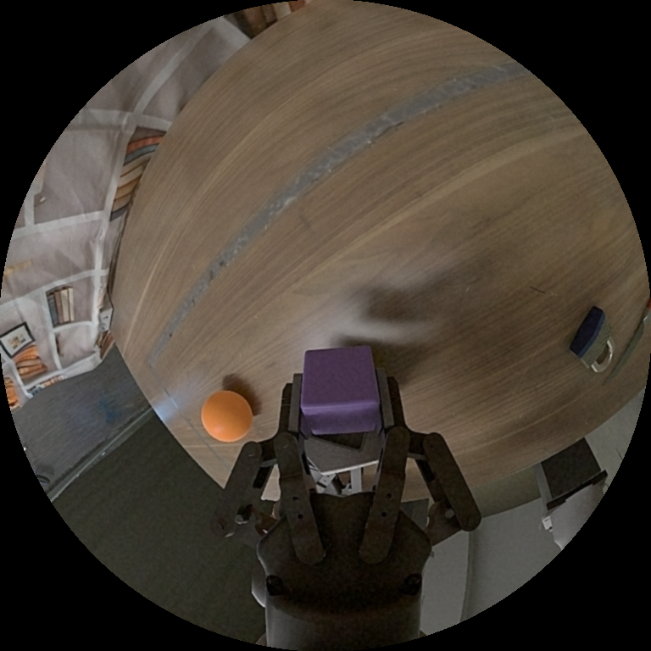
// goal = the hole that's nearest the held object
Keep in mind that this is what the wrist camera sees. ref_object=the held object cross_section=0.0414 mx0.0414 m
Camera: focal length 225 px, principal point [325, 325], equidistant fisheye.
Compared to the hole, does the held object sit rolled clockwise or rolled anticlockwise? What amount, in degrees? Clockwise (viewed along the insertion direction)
anticlockwise, 20°
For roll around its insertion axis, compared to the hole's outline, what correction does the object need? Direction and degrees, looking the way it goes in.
Clockwise 20°
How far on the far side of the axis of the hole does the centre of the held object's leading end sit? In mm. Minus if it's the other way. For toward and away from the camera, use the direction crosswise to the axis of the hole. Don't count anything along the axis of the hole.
2.8
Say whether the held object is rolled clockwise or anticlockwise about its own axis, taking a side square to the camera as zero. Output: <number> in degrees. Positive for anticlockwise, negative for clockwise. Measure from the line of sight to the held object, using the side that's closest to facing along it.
-4
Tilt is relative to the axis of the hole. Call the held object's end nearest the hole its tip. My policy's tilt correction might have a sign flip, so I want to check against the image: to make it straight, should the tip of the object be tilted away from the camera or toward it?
The tip should be tilted away from the camera.
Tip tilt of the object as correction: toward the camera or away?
As correction, the tip should be tilted 7° away from the camera.
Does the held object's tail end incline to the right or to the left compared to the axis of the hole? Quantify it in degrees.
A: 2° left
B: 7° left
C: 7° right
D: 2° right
A
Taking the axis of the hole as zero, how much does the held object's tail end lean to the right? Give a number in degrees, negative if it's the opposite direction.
-2
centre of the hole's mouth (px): [340, 416]
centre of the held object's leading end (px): [342, 407]
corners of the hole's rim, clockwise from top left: [323, 385], [374, 398], [360, 450], [304, 433]
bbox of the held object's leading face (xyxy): [313, 381, 374, 435]
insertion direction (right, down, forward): [0.08, 0.65, 0.75]
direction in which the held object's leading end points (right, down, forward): [0.12, 0.74, 0.66]
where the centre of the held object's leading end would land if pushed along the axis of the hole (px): [342, 412]
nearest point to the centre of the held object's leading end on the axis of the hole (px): [340, 411]
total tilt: 8°
